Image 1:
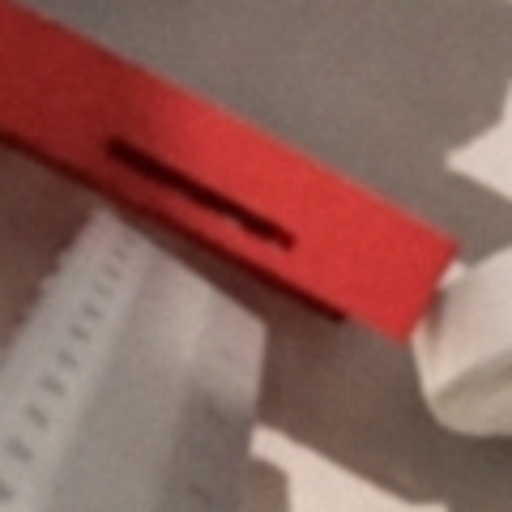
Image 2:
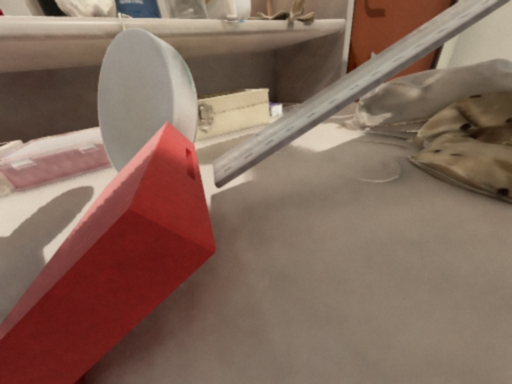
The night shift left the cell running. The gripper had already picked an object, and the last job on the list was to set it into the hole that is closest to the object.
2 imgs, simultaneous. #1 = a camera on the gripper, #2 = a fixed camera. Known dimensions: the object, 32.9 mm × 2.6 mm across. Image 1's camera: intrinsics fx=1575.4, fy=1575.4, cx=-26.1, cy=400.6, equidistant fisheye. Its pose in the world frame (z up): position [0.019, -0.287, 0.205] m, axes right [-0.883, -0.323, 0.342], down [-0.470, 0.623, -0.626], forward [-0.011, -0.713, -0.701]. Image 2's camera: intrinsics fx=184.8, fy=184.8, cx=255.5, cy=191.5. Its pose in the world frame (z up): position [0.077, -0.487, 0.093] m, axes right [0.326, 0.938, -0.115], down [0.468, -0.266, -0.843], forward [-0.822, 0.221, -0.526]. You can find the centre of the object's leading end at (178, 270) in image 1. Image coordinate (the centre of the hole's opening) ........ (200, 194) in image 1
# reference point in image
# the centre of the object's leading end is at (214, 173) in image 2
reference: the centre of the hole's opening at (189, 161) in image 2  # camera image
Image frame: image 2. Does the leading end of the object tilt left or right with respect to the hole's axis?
left
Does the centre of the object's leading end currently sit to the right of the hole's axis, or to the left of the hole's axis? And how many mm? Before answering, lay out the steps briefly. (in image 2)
Leading end at (214, 173), hole at (189, 161)
Gap along the axis ≈ 2.1 mm
Pushed straight in, it lands at (210, 176)
Its miss has a component of 25.9 px right
Scale that way ≈ 2.42 px/mm
Offset = 25.9 / 2.42 = 10.7 mm
Final answer: 10.7 mm right
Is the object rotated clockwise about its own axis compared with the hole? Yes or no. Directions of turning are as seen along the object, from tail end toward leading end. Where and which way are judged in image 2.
yes
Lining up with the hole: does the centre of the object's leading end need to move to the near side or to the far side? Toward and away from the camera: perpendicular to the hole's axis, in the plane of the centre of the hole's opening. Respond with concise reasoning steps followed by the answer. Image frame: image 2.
Leading end at (214, 173), hole at (189, 161)
Gap along the axis ≈ 2.1 mm
Pushed straight in, it lands at (210, 176)
Its miss has a component of 3.1 px to the far side
Scale that way ≈ 0.52 px/mm
Offset = 3.1 / 0.52 = 6.0 mm
Final answer: near side
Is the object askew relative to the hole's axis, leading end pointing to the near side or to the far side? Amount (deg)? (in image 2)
1° to the near side
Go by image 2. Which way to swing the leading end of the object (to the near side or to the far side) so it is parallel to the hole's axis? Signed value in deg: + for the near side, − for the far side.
-1
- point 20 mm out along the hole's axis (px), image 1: (208, 202)
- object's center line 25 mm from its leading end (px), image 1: (163, 314)
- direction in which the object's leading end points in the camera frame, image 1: [0.21, -0.33, 0.92]
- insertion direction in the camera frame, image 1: [0.08, -0.18, 0.98]
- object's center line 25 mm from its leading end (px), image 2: (260, 143)
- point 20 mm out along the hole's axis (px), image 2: (224, 126)
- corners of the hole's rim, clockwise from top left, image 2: (185, 147), (191, 152), (195, 181), (187, 175)
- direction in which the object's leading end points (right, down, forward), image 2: [-0.84, 0.54, 0.02]
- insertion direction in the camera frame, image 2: [-0.72, 0.68, 0.10]
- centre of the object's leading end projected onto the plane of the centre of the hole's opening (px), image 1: (178, 269)
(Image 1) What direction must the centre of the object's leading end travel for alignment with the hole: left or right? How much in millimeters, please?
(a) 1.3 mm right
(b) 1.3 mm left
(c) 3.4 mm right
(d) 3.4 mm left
c
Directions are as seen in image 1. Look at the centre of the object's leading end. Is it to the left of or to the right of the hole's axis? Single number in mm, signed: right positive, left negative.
-3.4
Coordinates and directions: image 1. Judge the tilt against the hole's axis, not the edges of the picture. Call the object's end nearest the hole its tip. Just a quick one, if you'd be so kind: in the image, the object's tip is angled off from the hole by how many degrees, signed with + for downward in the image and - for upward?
-9°
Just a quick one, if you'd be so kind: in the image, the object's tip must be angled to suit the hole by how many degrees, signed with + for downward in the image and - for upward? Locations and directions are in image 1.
+9°
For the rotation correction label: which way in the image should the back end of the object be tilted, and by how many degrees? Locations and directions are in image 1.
Right, 7°
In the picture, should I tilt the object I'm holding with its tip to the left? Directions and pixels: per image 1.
Yes
